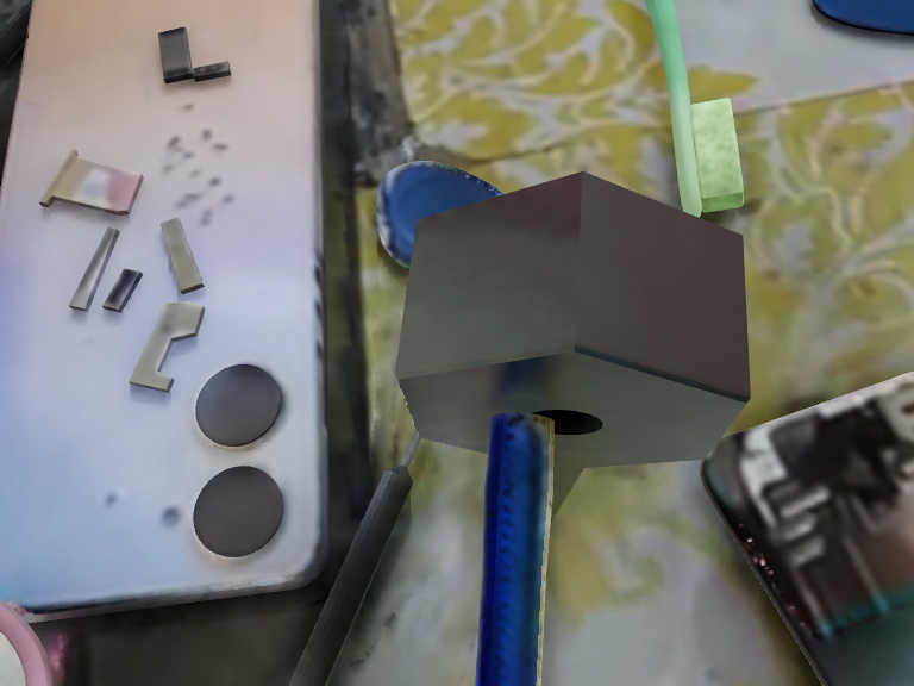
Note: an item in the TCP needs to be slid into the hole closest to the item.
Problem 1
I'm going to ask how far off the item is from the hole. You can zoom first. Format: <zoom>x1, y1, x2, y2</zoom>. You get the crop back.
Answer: <zoom>370, 296, 760, 686</zoom>
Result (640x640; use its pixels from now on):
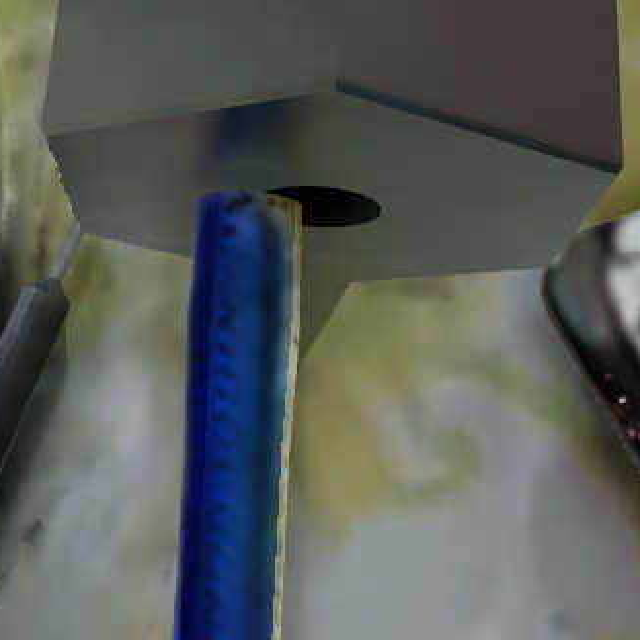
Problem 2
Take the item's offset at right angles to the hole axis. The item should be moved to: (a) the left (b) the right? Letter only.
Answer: b
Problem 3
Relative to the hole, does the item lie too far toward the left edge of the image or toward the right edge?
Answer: It lies too far toward the left edge.
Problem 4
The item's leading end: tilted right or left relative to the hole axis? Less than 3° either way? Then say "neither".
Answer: neither
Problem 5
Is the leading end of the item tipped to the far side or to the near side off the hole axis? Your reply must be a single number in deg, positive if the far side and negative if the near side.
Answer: -5
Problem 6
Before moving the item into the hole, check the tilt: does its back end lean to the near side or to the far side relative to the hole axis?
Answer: far side
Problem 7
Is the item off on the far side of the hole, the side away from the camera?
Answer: No
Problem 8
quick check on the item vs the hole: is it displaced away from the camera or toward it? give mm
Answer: toward the camera, 4 mm
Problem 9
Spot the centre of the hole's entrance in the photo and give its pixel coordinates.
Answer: (317, 207)
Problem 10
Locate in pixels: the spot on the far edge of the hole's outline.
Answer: (314, 227)
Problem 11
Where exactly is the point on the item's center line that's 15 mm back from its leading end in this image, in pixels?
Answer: (238, 407)
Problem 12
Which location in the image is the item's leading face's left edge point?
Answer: (196, 201)
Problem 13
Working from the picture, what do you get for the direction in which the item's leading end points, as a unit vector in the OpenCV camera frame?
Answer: [0.08, -0.94, 0.33]
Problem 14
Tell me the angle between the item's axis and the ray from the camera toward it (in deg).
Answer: 76
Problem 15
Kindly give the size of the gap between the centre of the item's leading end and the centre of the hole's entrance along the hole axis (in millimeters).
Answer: 1
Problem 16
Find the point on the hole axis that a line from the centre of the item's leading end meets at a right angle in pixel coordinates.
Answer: (316, 223)
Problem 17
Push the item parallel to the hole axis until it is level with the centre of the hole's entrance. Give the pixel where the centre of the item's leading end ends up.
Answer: (251, 187)
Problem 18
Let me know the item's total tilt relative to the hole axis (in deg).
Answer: 5
